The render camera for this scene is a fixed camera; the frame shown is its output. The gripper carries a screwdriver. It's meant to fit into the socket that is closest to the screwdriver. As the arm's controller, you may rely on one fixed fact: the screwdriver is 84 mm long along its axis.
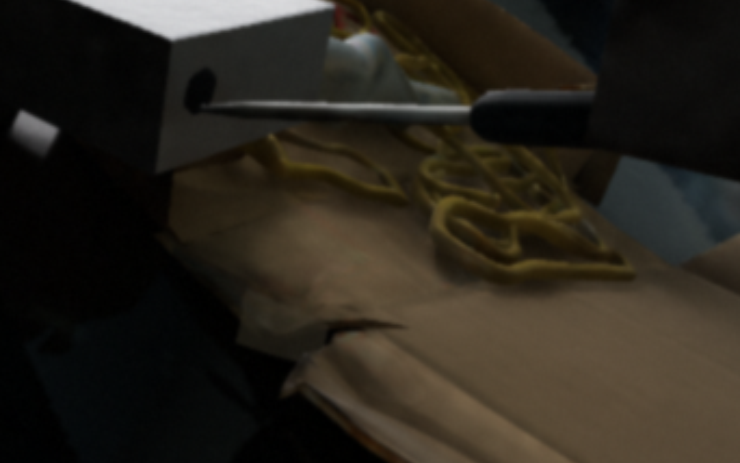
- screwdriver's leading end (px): [201, 108]
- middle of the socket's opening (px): [200, 91]
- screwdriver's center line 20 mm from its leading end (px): [362, 113]
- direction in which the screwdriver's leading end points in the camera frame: [-0.81, -0.05, 0.59]
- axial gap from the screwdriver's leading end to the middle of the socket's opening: 0.0010 m
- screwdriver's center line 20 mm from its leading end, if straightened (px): [352, 174]
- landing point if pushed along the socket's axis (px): [195, 106]

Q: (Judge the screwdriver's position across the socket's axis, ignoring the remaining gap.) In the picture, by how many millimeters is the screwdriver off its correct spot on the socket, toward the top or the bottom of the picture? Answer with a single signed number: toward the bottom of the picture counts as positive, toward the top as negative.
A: +1.7 mm

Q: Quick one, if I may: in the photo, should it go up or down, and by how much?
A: Up, 1.7 mm

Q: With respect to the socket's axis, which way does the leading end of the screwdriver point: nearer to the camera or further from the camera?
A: further

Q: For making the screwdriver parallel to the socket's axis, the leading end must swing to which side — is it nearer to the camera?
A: yes
